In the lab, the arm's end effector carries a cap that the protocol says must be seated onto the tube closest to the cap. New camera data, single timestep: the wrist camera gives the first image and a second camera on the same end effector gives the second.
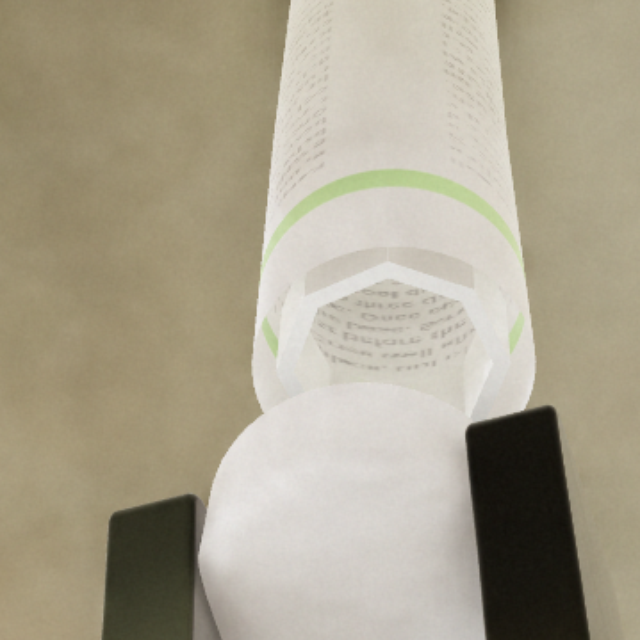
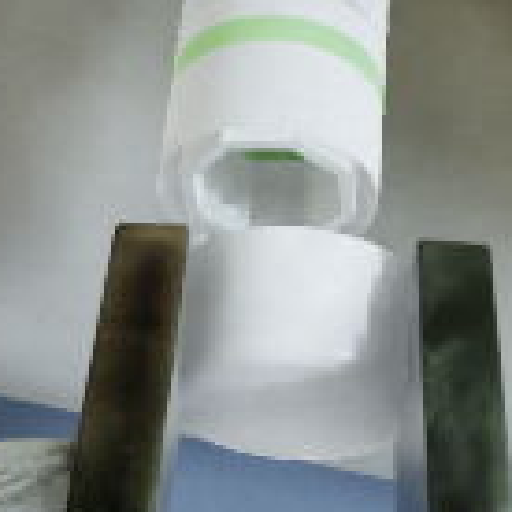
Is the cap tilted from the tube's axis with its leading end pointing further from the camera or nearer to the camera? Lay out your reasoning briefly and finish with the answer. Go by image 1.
Leading end at x=364, y=516
10 mm back along its center line: x=360, y=575
If it were straight, that would be at x=362, y=586
The difference has a component of 10.3 px nearer to the camera
At about 10.92 px/mm, that's 10.3 / 10.92 = 0.9 mm
Its tail end leans asin(0.9 / 10) = 5° that way, so its leading end points further from the camera
Answer: further

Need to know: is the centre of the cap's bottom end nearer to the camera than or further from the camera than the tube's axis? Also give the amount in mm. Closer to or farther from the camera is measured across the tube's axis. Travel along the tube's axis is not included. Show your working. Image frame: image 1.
Image 1: leading end at x=364, y=516, tube at x=393, y=367
Image 2: leading end at x=297, y=288, tube at x=267, y=196
Let g be the gap along the axis, d the offset away from image 1's camera, and s the offset to the right in image 1
s ≈ -2.1 mm
In image 1 it looks 11.9 mm out along the axis: 0.48 g + 0.88 d + 0.01 s = 11.9
In image 2 it looks 8.9 mm out along the axis: 0.79 g - 0.59 d - 0.19 s = 8.9
Solving: g = 14.8 mm, d = 5.5 mm
Answer: 5.5 mm further

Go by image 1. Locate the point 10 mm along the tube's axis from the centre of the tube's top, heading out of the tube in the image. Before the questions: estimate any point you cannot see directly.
x=393, y=426

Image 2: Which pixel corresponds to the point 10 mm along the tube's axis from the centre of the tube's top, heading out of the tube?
x=261, y=271

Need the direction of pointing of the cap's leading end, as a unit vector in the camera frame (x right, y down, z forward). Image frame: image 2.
[0.08, -0.85, 0.52]

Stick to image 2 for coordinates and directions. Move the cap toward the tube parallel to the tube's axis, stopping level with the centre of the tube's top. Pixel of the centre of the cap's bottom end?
x=304, y=171

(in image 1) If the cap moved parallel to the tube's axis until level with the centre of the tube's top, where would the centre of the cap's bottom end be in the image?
x=367, y=424

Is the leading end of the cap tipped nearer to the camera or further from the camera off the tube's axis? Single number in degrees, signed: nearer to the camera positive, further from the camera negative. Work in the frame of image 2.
+5

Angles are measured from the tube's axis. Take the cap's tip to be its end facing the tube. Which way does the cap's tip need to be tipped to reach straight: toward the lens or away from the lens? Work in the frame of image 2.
Away from the lens, by 5°.
